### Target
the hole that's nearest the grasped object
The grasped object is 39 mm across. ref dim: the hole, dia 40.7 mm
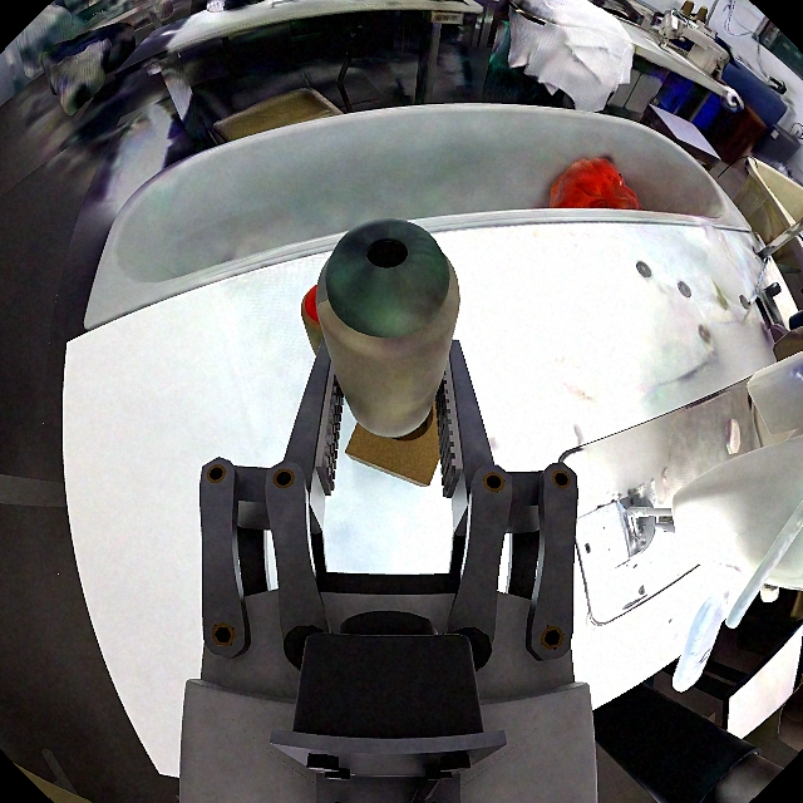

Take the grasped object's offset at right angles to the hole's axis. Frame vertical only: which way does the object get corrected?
Toward the top
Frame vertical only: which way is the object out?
Toward the bottom
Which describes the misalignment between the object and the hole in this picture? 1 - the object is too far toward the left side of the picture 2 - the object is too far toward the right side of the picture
1
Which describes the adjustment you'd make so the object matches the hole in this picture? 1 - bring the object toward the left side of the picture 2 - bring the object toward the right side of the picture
2
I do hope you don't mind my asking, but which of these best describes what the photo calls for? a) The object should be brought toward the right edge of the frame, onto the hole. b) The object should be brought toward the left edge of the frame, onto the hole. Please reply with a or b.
a
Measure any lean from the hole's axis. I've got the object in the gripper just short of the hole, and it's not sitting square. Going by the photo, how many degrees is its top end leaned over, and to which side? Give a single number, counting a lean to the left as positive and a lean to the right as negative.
2°
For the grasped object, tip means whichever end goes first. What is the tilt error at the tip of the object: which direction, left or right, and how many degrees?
Right, 2°
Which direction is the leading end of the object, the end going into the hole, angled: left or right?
right
